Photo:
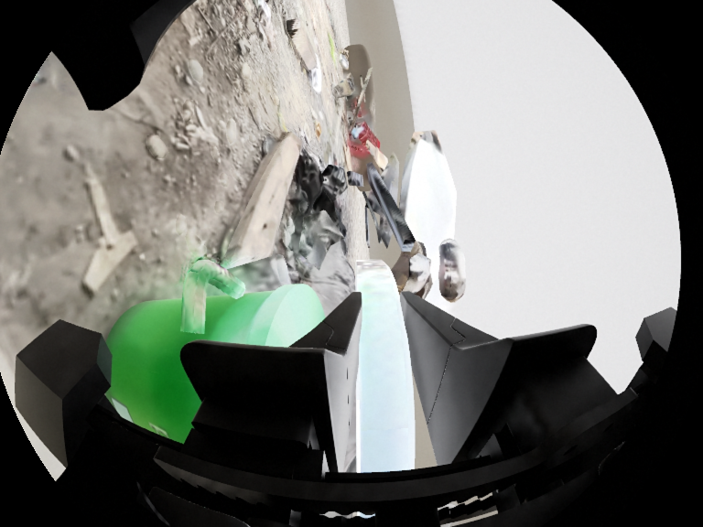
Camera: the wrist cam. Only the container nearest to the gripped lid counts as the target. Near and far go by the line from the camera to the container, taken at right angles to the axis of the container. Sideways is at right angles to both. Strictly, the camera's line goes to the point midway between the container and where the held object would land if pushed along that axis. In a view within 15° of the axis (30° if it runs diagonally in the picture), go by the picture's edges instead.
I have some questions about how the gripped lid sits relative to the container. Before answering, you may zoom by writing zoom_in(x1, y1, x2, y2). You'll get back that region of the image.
zoom_in(100, 137, 490, 527)
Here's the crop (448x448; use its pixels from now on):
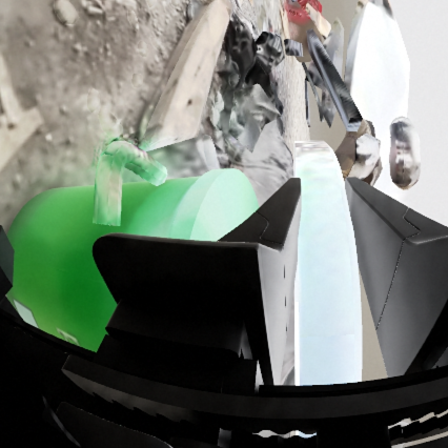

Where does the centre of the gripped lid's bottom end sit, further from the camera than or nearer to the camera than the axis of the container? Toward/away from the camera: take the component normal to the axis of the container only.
nearer

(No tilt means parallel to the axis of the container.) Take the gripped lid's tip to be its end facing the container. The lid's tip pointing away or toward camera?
toward

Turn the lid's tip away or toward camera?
away

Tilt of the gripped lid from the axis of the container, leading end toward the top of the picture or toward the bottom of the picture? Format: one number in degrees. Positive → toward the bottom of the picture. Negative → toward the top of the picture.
0.9

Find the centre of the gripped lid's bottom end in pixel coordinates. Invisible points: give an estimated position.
(295, 309)

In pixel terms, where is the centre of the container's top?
(241, 297)

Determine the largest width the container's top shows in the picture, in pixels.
255 px

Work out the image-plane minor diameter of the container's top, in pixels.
87 px

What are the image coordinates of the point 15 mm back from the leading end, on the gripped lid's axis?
(318, 309)

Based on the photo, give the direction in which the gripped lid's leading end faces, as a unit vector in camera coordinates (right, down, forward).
[-1.00, 0.01, 0.01]

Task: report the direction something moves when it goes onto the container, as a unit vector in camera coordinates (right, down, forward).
[-0.99, 0.06, 0.11]

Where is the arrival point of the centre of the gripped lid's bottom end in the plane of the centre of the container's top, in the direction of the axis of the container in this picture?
(231, 307)
